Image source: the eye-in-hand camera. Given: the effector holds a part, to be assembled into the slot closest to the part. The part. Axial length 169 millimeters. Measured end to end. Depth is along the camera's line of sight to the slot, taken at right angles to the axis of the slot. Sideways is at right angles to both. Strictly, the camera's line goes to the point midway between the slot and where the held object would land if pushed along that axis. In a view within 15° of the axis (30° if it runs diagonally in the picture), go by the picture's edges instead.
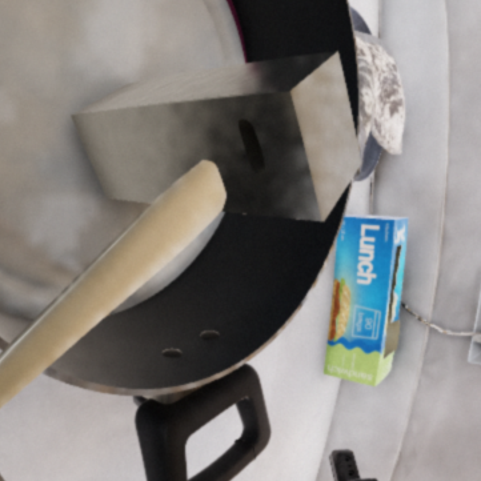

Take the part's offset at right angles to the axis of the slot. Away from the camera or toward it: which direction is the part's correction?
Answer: Away from the camera.

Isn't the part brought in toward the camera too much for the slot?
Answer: Yes

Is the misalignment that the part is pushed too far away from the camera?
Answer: No
